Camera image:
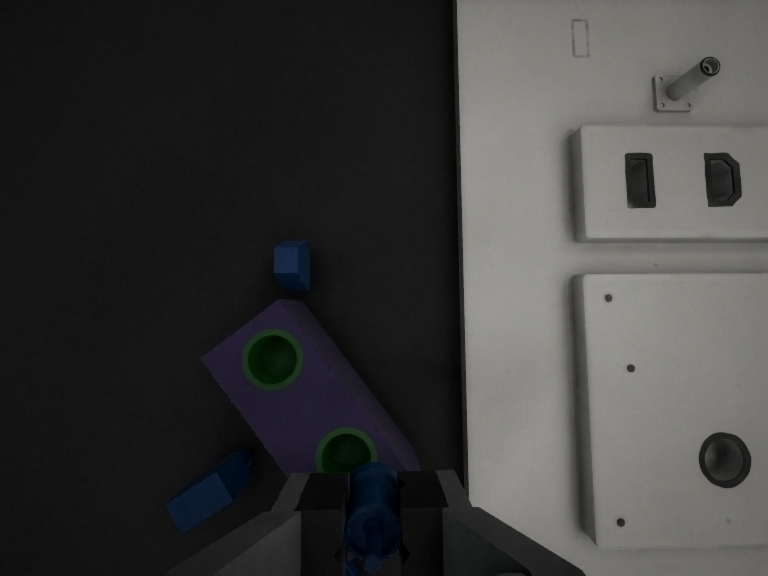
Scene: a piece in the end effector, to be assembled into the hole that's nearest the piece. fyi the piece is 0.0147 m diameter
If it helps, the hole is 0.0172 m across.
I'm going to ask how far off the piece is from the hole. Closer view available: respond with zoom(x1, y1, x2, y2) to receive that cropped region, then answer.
zoom(230, 326, 480, 576)
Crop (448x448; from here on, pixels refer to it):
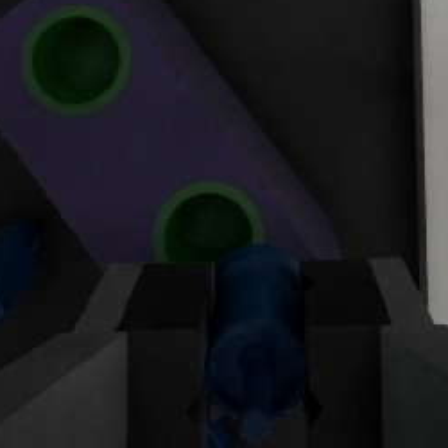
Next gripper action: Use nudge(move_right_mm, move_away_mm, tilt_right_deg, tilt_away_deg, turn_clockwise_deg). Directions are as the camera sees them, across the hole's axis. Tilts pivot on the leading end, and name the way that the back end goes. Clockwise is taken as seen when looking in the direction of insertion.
nudge(-9.4, 4.8, -1, -6, 0)
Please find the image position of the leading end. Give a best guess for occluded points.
[257, 288]
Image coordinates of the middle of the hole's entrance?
[208, 238]
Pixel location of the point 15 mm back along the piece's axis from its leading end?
[256, 371]
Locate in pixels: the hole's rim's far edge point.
[202, 284]
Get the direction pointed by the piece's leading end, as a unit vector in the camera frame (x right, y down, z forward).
[-0.02, -0.03, 1.00]
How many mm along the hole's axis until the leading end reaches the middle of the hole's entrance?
23.0 mm
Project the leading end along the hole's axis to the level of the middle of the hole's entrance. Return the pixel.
[259, 218]
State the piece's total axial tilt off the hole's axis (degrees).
6
